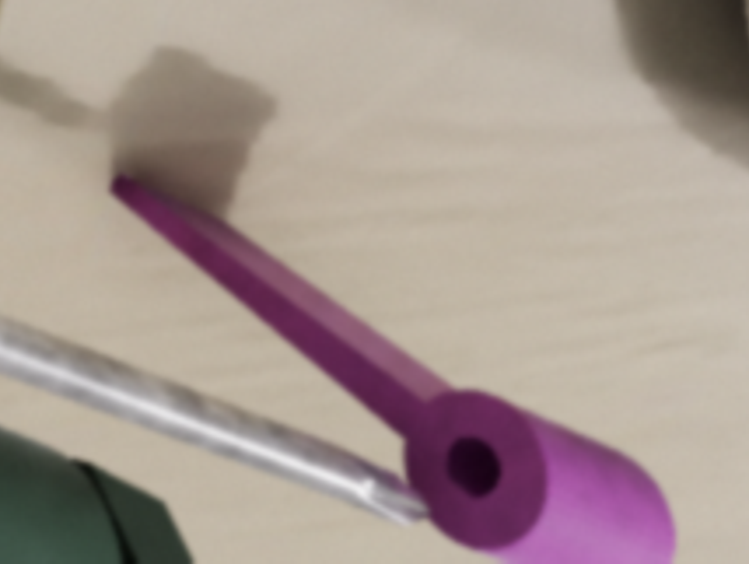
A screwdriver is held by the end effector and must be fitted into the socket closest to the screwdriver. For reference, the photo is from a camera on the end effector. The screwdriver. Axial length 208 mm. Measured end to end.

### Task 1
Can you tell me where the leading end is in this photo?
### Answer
(424, 511)
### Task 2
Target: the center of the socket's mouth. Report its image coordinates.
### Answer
(472, 467)
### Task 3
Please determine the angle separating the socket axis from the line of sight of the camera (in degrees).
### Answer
33
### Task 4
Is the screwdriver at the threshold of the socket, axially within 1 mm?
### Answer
Yes
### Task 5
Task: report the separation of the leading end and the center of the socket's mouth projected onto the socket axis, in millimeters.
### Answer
0.6
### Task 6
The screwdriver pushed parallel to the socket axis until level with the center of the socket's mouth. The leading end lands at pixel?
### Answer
(428, 512)
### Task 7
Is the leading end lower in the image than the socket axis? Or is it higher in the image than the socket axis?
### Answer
Lower
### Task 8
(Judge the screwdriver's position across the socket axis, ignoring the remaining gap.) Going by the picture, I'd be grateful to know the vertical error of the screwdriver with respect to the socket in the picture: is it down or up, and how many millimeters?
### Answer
Down, 6.7 mm
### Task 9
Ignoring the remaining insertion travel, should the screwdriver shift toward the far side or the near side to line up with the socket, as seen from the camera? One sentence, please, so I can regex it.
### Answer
It should shift toward the near side.
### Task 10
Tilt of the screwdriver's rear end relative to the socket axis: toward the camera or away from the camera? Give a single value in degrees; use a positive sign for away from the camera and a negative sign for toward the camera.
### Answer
0
